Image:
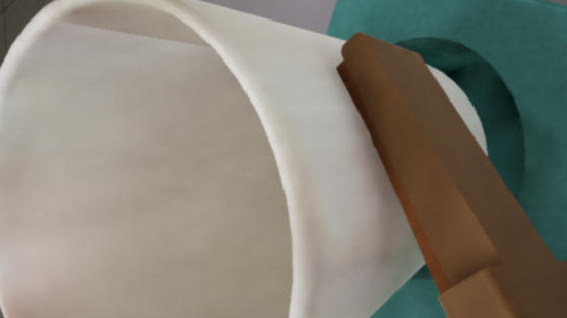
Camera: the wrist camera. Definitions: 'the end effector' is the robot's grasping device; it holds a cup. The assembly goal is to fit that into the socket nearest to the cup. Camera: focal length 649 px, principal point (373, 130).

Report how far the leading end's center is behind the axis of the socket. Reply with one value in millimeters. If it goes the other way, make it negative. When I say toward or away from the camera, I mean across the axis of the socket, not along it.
0.0
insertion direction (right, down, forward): [0.61, 0.09, 0.78]
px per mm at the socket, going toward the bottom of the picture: 4.3
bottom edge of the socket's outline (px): (399, 277)
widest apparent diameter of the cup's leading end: 194 px
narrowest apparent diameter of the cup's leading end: 169 px
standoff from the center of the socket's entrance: 5.9 mm
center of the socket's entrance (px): (412, 156)
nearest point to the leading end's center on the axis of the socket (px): (397, 154)
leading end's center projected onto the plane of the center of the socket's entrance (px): (412, 156)
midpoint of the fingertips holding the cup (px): (246, 176)
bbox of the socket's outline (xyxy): [322, 37, 524, 279]
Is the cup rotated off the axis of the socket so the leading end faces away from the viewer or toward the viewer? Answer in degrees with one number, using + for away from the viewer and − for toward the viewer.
8
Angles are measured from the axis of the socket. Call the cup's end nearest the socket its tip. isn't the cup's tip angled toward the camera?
no
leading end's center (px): (397, 154)
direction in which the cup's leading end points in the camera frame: [0.51, -0.09, 0.86]
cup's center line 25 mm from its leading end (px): (335, 170)
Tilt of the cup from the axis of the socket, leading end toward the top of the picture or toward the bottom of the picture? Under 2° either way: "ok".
up
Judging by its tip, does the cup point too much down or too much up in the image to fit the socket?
up
